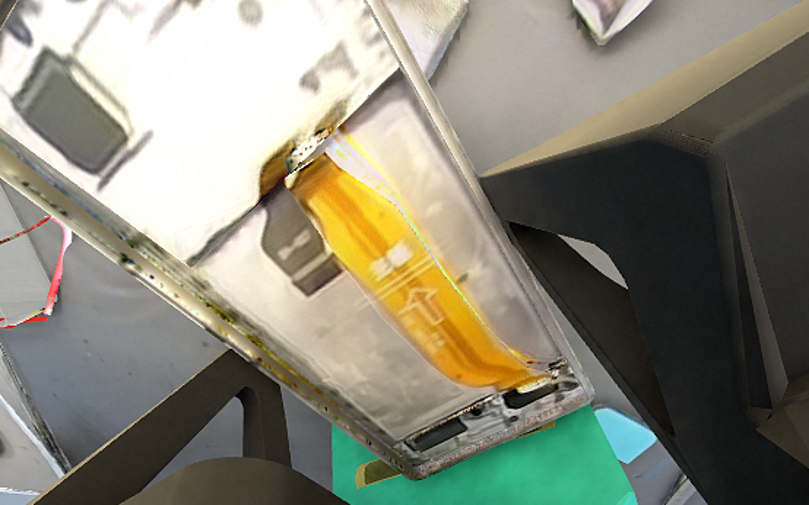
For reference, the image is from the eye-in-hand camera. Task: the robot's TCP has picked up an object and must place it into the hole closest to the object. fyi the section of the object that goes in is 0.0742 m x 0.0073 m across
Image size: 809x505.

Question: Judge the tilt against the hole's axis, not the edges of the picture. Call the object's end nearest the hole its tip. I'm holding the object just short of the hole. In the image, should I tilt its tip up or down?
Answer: Up
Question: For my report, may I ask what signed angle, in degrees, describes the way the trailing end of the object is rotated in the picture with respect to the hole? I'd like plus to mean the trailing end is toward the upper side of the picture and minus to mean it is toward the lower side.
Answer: +8°
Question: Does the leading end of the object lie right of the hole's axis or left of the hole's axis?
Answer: right
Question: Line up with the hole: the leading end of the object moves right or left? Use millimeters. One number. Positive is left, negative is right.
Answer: 21.4
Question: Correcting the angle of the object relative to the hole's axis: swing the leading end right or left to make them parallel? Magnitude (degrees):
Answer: left, 5°
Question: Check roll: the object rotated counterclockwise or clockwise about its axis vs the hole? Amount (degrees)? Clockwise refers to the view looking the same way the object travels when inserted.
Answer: counterclockwise, 5°
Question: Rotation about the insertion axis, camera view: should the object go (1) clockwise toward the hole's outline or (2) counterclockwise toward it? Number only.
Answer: 1
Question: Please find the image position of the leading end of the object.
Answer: (495, 439)
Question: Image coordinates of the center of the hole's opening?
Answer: (444, 448)
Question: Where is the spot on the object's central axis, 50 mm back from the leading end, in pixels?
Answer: (424, 361)
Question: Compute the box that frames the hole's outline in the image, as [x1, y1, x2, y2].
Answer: [364, 412, 540, 481]
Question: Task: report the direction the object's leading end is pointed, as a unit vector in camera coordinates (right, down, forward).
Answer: [0.60, 0.59, 0.54]
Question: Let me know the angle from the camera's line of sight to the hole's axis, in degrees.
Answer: 31°
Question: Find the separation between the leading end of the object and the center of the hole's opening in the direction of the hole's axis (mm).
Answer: 2.8 mm
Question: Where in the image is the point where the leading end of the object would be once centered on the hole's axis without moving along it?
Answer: (441, 446)
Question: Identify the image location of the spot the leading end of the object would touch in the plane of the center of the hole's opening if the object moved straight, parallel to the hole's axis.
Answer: (498, 442)
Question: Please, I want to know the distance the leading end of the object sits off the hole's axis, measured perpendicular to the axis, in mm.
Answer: 21.5 mm
